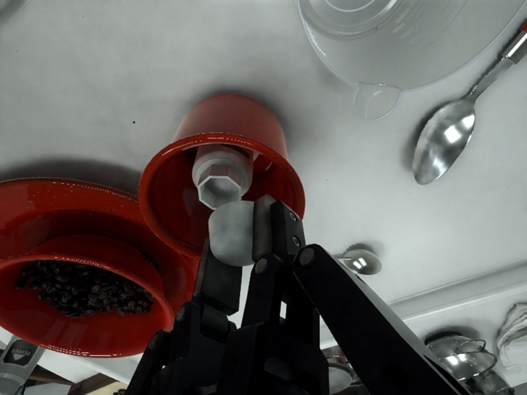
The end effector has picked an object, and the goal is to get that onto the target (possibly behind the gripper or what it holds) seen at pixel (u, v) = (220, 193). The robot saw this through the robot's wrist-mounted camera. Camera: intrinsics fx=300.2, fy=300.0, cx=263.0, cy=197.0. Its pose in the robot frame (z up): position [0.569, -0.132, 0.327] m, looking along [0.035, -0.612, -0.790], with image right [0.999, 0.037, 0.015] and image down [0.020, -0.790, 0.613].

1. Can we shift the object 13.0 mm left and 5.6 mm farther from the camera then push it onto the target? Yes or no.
No. Tilt the object's tail end 5.4° left and 6.4° closer to the camera, pivoting on its leading end. Then make that move, and guide it straight on.

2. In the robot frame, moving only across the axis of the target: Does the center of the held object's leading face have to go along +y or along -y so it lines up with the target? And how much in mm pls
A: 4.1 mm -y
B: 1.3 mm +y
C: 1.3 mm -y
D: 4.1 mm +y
A

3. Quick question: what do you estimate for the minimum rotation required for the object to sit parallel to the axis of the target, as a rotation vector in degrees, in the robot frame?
[-7, -5, 0]

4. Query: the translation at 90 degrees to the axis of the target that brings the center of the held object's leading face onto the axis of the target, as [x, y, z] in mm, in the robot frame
[-13.6, -4.1, 0.0]

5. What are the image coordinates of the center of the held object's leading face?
x=241, y=223

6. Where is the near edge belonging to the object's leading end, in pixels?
x=245, y=200

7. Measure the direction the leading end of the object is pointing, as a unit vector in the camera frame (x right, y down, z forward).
[-0.09, -0.70, 0.70]

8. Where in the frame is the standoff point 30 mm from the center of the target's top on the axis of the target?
x=214, y=229

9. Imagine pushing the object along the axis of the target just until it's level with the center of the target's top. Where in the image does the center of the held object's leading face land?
x=243, y=188
